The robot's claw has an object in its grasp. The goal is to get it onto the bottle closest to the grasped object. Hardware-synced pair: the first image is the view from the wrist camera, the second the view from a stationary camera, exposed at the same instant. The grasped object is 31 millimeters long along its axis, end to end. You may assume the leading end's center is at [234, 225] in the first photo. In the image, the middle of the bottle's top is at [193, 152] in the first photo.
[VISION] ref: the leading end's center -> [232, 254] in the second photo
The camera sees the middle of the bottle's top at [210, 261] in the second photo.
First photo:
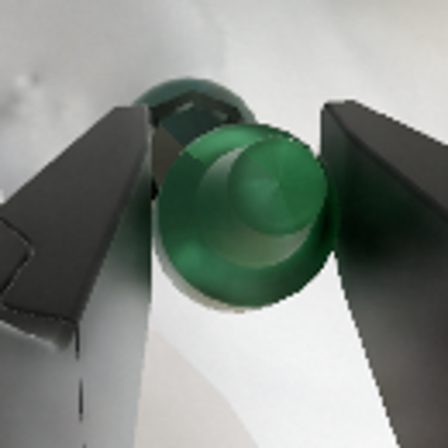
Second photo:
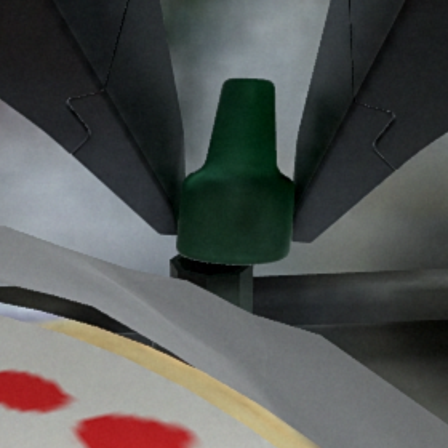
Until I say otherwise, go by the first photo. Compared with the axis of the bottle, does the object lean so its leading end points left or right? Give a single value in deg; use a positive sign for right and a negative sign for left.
-1
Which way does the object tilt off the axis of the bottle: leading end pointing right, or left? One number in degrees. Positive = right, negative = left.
-1
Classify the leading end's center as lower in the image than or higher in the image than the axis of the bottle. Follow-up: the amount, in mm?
lower, 8.8 mm
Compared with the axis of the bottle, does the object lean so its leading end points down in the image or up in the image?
down
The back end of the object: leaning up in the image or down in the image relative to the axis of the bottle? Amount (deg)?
up, 11 degrees
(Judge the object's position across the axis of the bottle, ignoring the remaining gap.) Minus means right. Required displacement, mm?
4.9 mm
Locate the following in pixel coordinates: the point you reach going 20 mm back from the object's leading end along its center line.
[250, 198]
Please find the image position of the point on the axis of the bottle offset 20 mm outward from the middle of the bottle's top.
[196, 148]
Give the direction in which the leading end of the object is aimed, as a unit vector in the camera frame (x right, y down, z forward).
[-0.02, 0.37, 0.93]
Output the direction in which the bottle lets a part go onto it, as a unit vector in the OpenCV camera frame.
[0.00, 0.18, 0.98]
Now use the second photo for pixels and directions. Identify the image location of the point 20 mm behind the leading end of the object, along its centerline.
[237, 141]
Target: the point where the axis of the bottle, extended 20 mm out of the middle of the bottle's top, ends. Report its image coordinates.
[210, 159]
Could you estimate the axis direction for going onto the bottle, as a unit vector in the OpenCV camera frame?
[0.00, 0.94, 0.35]
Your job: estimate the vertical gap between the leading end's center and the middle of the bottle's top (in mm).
5.1 mm
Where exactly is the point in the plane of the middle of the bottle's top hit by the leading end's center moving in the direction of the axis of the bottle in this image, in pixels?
[232, 280]
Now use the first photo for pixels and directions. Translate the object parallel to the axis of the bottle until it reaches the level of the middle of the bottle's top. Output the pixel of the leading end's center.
[232, 223]
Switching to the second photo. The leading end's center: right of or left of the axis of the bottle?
right
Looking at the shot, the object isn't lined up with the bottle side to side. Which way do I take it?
Left
